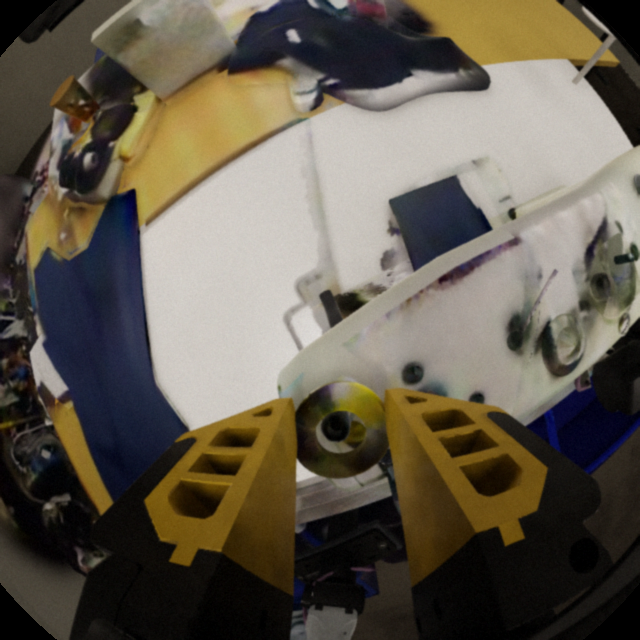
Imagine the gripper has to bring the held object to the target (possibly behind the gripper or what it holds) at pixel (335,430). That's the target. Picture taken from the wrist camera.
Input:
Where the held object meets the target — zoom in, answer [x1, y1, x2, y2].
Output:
[260, 340, 440, 520]
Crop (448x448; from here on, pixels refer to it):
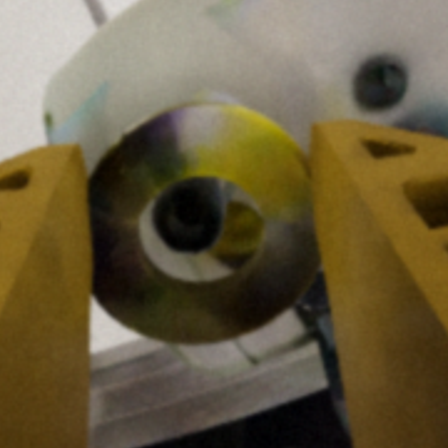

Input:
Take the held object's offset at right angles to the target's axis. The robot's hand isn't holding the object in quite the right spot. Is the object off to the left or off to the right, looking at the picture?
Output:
It's off to the right.

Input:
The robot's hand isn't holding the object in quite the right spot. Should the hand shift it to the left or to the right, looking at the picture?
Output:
It should shift it to the left.

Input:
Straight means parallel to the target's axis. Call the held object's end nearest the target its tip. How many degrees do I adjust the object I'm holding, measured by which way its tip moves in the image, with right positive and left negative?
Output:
4°

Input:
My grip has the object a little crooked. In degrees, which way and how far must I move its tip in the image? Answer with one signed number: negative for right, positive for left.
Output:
-4°

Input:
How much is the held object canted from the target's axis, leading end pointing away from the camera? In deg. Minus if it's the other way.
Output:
4

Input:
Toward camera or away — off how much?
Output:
2.9 mm toward the camera.

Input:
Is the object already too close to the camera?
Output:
Yes

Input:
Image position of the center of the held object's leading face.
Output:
(198, 224)

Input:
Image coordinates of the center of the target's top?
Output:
(186, 225)

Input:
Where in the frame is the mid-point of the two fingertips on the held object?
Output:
(198, 164)

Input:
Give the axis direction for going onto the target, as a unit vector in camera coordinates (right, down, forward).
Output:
[0.14, -0.02, 0.99]

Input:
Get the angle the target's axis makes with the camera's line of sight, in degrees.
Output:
24

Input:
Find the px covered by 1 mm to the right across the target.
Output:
6.6

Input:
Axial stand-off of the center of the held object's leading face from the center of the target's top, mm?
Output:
5.4 mm

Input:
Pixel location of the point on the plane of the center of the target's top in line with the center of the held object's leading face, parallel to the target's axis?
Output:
(200, 210)
